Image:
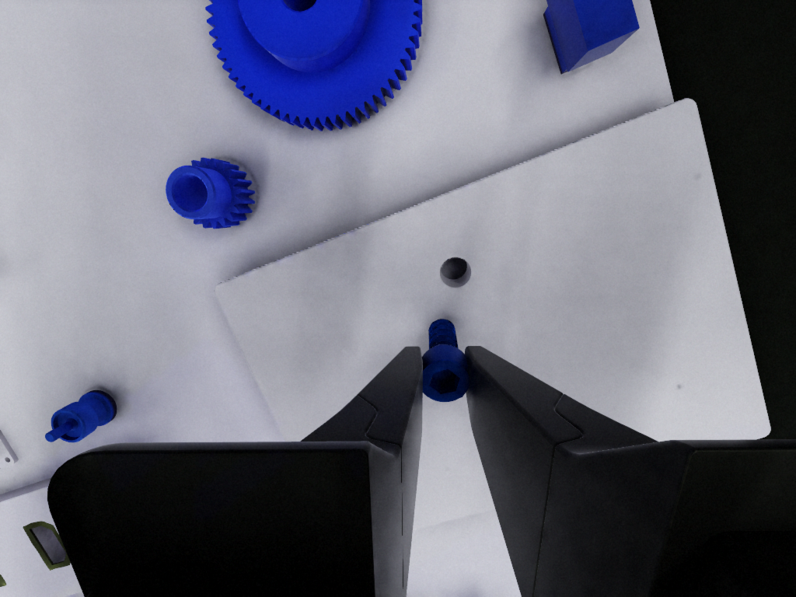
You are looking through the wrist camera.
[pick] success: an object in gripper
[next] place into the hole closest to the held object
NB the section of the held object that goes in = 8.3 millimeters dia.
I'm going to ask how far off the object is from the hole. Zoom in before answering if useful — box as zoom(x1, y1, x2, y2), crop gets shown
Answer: zoom(310, 260, 530, 480)
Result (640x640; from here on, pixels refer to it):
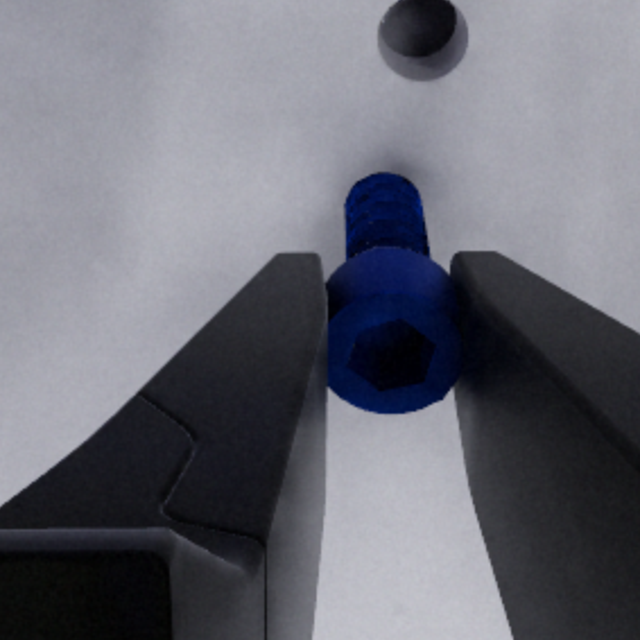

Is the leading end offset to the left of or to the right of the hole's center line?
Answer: left

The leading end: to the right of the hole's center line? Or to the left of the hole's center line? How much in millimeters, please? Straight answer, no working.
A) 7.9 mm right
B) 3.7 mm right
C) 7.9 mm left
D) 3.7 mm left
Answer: D

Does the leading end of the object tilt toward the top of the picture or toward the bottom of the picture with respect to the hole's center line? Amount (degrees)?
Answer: 10.4° up

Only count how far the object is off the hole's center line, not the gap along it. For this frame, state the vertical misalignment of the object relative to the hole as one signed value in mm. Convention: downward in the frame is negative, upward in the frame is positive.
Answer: -18.0 mm

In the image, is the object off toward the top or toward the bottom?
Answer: Bottom

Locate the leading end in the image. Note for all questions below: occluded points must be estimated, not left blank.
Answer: (383, 204)

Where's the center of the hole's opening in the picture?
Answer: (422, 37)

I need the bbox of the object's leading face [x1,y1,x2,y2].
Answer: [344, 170, 421, 237]

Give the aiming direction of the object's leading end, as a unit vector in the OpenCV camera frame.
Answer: [0.07, -0.39, 0.92]

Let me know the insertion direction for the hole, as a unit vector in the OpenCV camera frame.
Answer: [0.09, -0.22, 0.97]

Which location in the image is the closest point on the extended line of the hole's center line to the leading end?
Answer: (423, 39)

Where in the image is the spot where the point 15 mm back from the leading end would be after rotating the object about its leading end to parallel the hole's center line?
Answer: (386, 251)
